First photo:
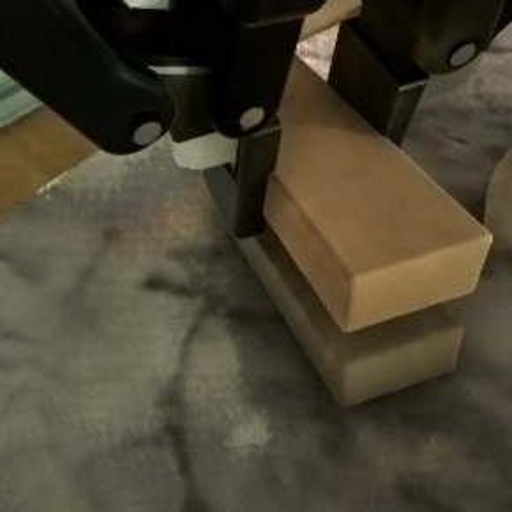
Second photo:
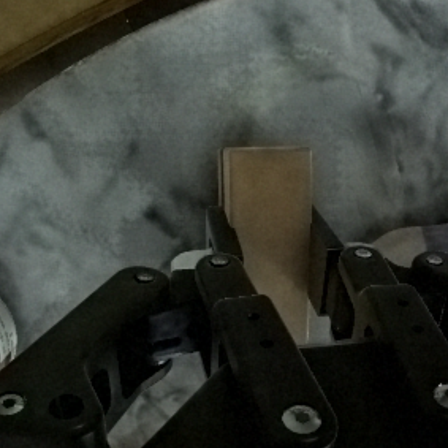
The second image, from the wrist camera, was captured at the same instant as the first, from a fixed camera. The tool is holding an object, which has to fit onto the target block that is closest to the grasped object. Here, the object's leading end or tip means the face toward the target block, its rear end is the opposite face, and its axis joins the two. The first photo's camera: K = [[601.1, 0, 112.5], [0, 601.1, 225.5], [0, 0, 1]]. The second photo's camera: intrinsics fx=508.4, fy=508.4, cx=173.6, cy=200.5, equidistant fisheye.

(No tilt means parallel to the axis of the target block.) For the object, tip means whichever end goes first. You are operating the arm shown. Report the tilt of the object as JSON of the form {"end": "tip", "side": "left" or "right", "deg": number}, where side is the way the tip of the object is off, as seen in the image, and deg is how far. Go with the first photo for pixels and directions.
{"end": "tip", "side": "left", "deg": 3}
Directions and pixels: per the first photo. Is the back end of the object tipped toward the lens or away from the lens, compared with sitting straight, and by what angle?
Toward the lens, 2°
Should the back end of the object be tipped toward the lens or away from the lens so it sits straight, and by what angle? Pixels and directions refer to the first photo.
Away from the lens, 2°
